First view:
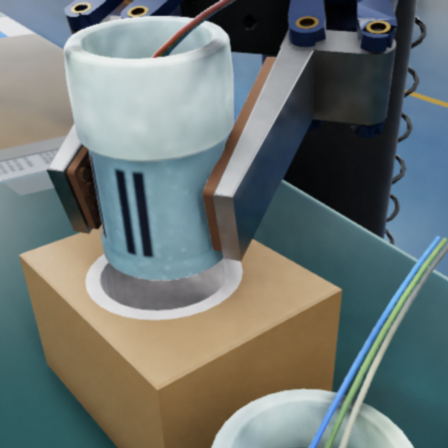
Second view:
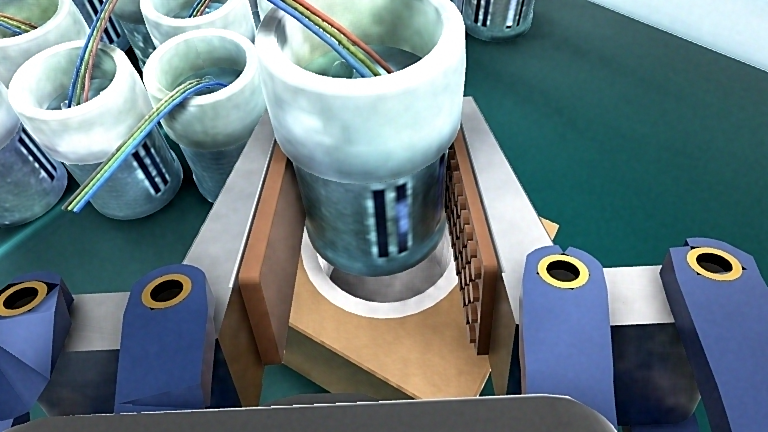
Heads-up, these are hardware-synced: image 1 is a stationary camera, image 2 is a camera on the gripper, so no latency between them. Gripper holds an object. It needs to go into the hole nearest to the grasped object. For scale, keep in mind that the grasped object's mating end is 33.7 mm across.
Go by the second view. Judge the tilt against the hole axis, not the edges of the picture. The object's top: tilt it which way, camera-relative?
Toward the camera.

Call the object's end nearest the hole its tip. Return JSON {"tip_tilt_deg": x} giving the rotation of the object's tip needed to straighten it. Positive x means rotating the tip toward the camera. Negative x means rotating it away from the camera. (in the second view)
{"tip_tilt_deg": -4}

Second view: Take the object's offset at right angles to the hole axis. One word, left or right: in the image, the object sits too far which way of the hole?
left

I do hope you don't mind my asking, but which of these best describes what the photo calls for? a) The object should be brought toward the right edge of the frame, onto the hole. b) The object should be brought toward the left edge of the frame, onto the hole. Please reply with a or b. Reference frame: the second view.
a

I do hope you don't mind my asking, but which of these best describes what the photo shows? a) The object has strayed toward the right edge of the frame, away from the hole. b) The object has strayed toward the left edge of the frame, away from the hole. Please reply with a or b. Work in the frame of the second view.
b
